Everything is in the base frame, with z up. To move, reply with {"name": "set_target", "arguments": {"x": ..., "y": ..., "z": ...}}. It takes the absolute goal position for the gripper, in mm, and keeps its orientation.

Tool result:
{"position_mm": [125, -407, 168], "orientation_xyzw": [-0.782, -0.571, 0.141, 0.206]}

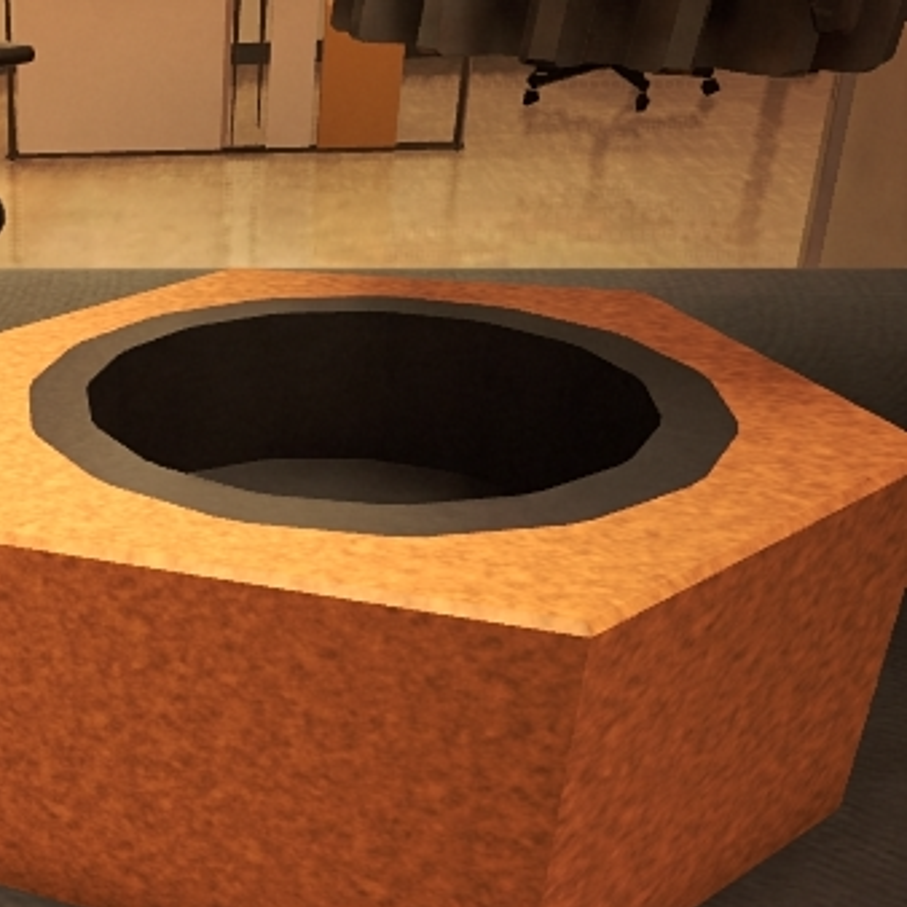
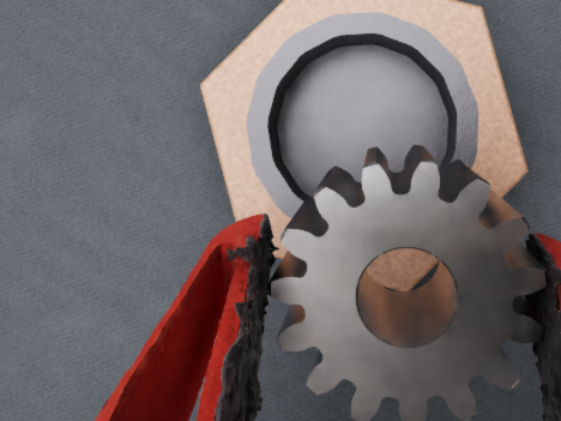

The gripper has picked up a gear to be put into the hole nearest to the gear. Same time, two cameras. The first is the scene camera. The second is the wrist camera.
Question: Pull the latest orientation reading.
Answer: [-0.782, -0.571, 0.141, 0.206]
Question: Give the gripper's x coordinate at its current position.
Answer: 125
